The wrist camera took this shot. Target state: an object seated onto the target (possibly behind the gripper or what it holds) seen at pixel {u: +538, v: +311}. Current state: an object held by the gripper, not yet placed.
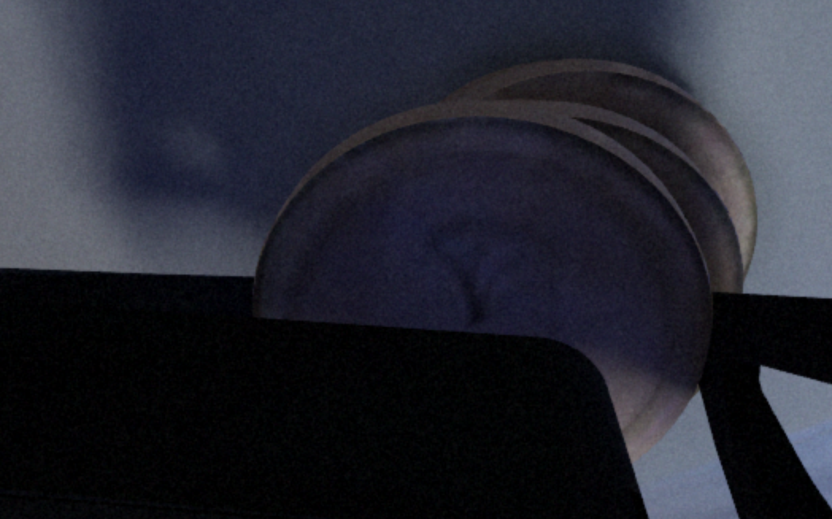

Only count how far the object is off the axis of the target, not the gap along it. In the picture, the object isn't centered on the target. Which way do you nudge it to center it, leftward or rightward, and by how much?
Rightward, 11 mm

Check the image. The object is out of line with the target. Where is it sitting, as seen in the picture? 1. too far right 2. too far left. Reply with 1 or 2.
2

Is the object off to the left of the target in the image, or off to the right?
It's off to the left.

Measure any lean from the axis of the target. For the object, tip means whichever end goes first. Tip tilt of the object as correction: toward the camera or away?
As correction, the tip should be tilted 2.4° toward the camera.

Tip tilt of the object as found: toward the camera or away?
As found, the tip is tilted 2.4° away from the camera.

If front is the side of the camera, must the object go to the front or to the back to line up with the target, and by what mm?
To the back, 6 mm.

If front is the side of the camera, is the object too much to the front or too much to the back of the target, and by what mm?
Too much to the front, 6 mm.

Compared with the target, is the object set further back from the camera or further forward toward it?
Further forward

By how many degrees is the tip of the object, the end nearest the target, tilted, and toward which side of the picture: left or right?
4.8° to the right

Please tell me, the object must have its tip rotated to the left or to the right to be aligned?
To the left.

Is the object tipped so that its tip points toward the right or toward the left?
Its tip points toward the right.
